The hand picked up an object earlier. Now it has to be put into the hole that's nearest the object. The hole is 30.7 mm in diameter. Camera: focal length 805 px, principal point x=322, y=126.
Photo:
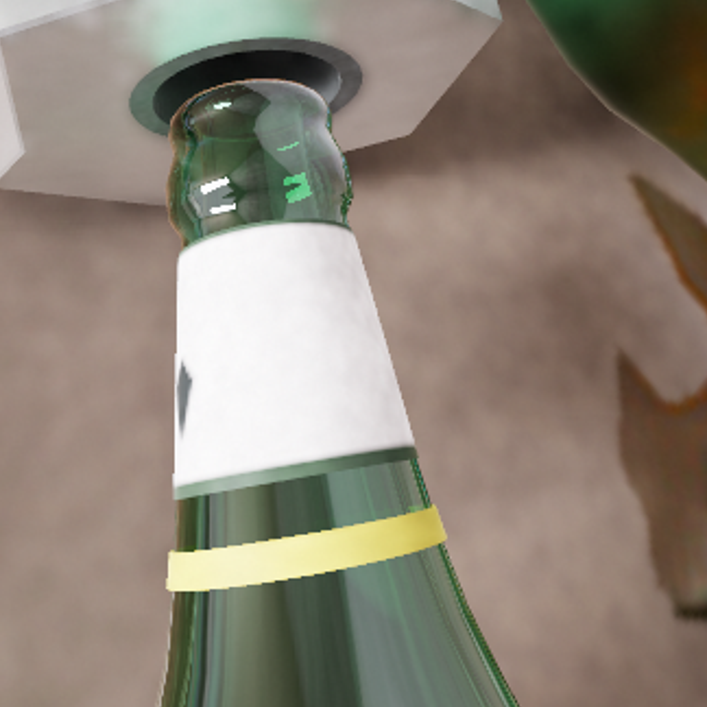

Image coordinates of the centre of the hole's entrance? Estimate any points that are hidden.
x=248, y=96

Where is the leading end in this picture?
x=249, y=113

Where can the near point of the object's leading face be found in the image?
x=244, y=77

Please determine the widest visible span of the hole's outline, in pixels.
190

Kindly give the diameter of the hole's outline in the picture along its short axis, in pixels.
82

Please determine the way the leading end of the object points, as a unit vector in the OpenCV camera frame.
[-0.16, -0.90, 0.40]

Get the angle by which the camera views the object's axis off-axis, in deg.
64.7

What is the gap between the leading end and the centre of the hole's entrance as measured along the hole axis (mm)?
2

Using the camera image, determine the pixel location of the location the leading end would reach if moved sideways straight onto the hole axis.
x=249, y=106

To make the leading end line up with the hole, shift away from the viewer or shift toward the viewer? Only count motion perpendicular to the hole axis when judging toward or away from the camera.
toward

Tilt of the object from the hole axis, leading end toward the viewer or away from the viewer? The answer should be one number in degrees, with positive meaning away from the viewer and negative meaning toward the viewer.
1.1

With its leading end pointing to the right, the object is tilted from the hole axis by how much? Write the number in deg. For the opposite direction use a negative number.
0.6
